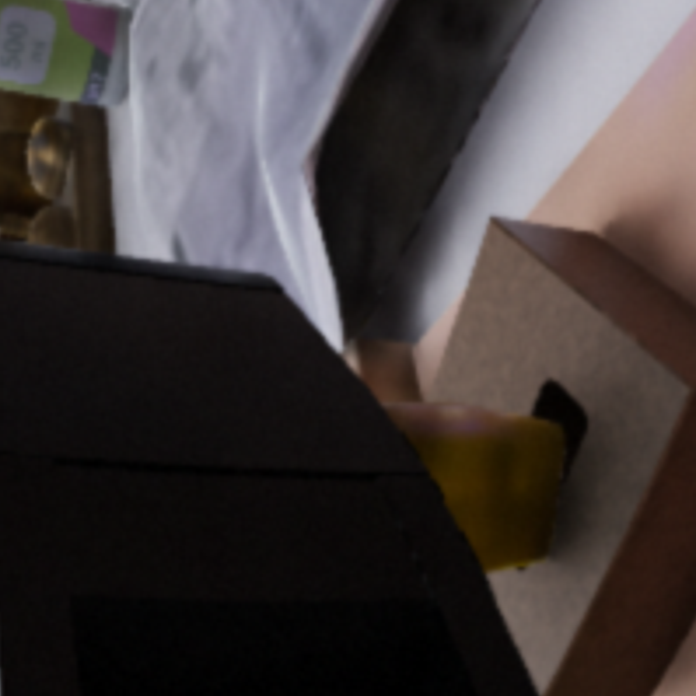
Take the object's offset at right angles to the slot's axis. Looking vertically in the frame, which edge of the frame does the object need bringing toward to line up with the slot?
The top edge
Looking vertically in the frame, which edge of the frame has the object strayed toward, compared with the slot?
The bottom edge
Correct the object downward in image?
No
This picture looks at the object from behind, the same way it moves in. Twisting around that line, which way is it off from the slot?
Counterclockwise.
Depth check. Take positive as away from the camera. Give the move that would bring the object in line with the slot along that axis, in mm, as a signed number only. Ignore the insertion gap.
+5
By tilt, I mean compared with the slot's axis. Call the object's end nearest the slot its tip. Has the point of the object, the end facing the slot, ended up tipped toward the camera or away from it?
Toward the camera
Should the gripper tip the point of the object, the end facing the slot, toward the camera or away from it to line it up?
Away from it
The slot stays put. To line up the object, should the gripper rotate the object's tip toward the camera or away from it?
Rotate the tip 3.2° away from the camera.
